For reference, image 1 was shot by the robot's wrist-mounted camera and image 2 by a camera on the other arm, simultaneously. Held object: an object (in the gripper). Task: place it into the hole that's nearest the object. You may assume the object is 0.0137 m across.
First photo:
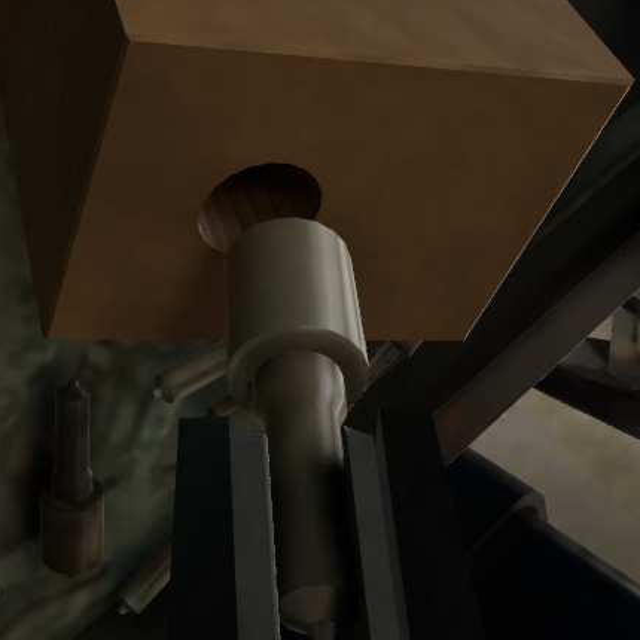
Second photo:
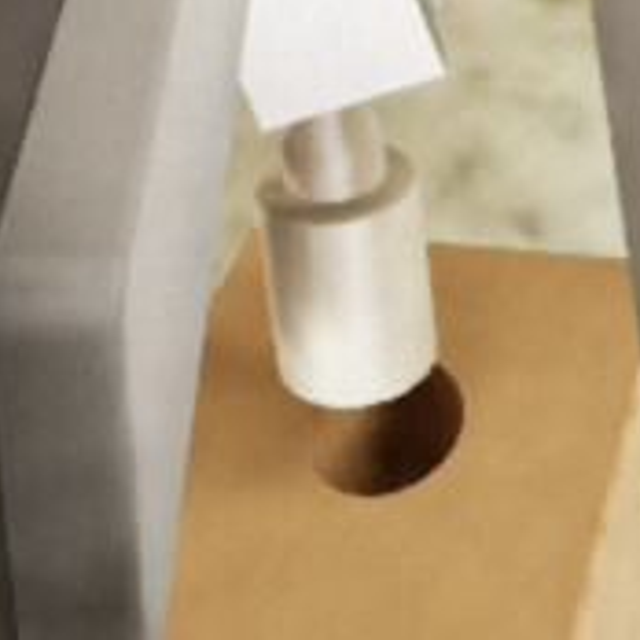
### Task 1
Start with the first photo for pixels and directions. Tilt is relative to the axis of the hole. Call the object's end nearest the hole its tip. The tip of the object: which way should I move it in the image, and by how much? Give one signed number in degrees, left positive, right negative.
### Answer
11°
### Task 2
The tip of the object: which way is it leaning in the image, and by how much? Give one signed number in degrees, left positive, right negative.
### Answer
-11°
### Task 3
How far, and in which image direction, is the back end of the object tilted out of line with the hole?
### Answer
11° to the left
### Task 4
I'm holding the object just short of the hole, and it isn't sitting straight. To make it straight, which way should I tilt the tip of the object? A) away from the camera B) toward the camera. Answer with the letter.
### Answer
B
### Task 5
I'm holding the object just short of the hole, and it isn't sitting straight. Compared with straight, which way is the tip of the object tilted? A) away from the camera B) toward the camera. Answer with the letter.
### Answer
A
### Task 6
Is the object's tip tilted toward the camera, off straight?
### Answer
No.
